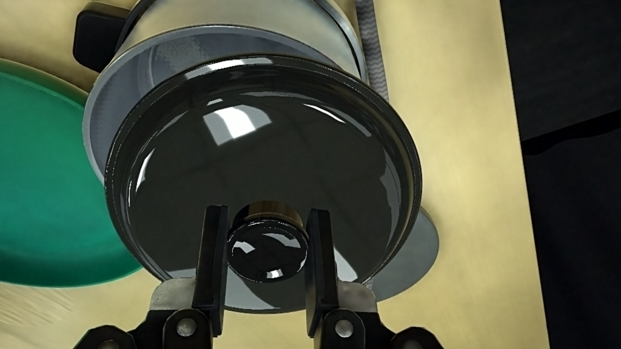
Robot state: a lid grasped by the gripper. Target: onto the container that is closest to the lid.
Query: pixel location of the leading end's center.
(268, 204)
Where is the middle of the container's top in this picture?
(235, 161)
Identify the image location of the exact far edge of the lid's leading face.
(257, 309)
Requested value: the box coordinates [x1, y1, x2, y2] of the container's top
[81, 25, 378, 247]
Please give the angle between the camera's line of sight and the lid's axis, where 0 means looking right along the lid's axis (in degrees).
37 deg
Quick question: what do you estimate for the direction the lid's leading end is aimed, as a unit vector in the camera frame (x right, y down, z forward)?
[-0.07, -0.54, 0.84]
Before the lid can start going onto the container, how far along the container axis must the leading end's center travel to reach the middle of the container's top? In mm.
24.1 mm
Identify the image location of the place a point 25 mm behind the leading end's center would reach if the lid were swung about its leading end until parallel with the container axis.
(266, 256)
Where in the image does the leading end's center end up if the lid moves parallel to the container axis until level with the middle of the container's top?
(269, 162)
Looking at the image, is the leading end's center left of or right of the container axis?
right
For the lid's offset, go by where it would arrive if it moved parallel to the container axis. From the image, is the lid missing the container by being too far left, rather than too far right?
No
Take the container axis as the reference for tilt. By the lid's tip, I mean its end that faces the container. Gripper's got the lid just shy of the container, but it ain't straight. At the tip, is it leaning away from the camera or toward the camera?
Away
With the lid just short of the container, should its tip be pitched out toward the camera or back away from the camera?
Out toward the camera
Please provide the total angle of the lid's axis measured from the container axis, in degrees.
12 deg
